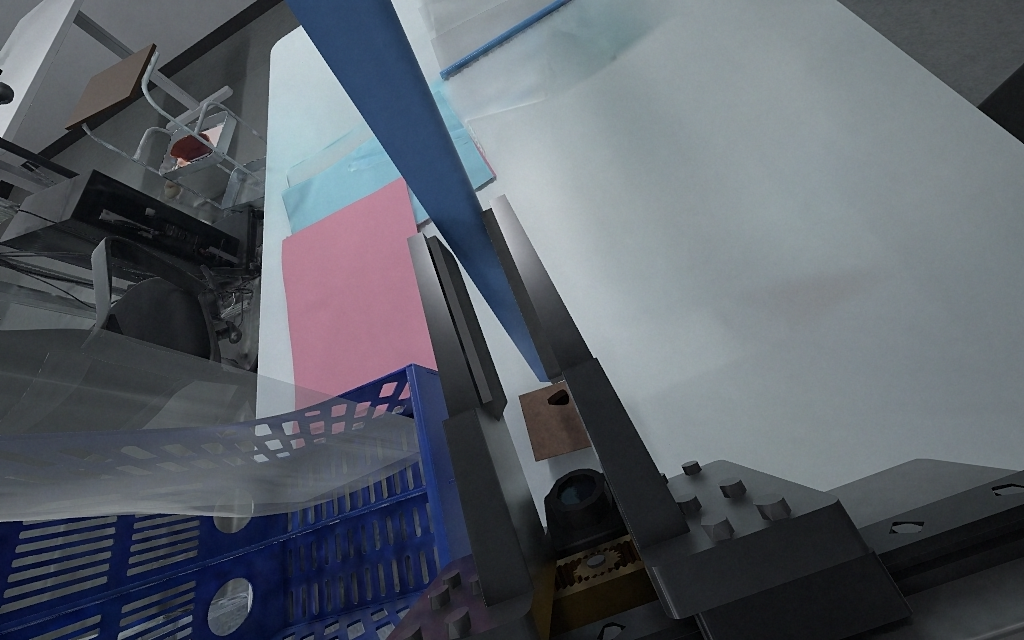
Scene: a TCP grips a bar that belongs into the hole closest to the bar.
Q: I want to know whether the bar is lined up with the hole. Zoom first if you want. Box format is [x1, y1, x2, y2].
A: [510, 340, 610, 440]
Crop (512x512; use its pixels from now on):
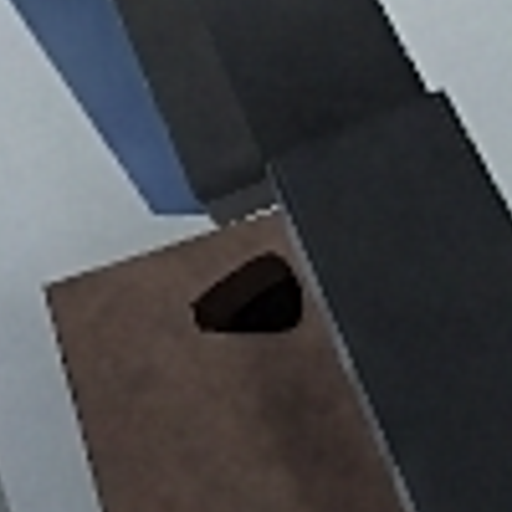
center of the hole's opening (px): (246, 300)
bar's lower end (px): (192, 194)
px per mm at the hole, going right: 6.2

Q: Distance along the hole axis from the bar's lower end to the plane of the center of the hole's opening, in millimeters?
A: Hard to tell from nearly end-on: probably 17 to 47 mm. A side view would help.
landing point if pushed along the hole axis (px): (231, 221)
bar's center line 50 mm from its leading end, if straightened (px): (104, 132)

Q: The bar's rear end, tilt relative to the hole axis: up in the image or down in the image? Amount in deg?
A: up, 4°

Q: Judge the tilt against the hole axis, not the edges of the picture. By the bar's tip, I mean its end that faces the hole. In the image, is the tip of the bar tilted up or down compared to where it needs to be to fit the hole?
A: down

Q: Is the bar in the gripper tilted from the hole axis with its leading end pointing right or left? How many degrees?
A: left, 5°

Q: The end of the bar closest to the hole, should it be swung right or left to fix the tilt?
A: It should be swung right.

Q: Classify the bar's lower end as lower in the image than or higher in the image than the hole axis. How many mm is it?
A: higher, 12.7 mm

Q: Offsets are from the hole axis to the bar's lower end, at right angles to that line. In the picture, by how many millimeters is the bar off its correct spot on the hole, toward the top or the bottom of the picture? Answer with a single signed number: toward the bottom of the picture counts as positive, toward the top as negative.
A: -12.7 mm
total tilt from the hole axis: 7°
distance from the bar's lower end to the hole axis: 12.9 mm
